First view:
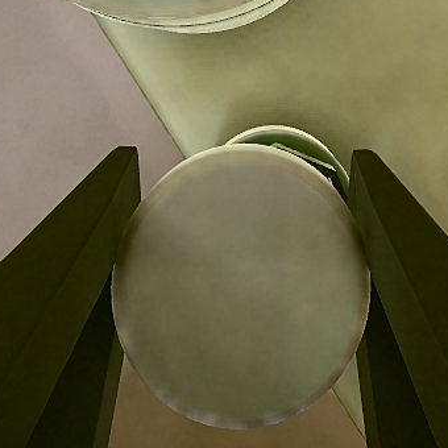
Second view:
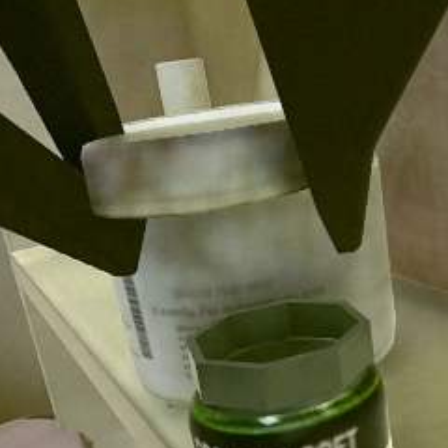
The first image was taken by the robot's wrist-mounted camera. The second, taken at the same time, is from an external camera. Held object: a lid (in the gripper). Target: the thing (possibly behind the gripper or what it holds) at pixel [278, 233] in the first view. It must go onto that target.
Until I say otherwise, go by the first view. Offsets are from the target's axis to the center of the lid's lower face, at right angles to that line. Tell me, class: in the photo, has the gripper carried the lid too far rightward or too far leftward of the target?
It has carried it too far leftward.
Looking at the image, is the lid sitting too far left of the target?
Yes
